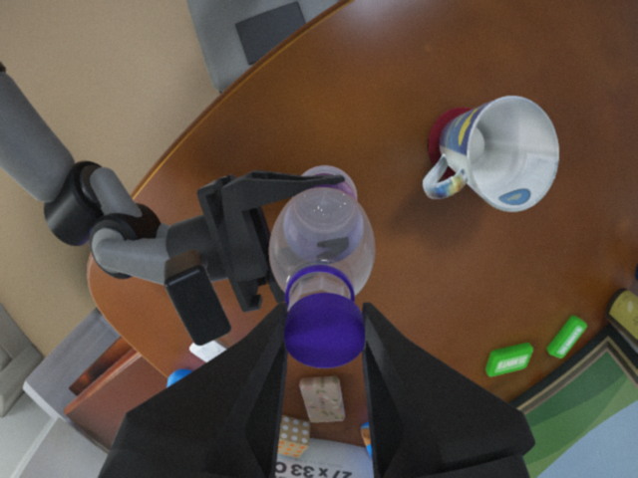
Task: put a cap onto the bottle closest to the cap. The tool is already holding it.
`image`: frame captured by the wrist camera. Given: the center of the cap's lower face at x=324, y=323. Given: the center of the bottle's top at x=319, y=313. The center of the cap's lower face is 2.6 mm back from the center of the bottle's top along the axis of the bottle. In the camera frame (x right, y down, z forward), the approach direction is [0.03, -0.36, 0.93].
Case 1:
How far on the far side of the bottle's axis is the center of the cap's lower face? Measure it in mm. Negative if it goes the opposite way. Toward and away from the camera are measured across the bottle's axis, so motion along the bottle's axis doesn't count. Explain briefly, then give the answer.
Leading end at x=324, y=323, bottle at x=319, y=313
Gap along the axis ≈ 2.6 mm
Pushed straight on, it lands at x=324, y=319
Its miss has a component of 5.5 px further from the camera
Scale that way ≈ 2.06 px/mm
Offset = 5.5 / 2.06 = 2.7 mm
Answer: +2.7
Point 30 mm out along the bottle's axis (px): x=316, y=368
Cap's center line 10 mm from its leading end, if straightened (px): x=324, y=339
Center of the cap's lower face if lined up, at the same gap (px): x=318, y=317
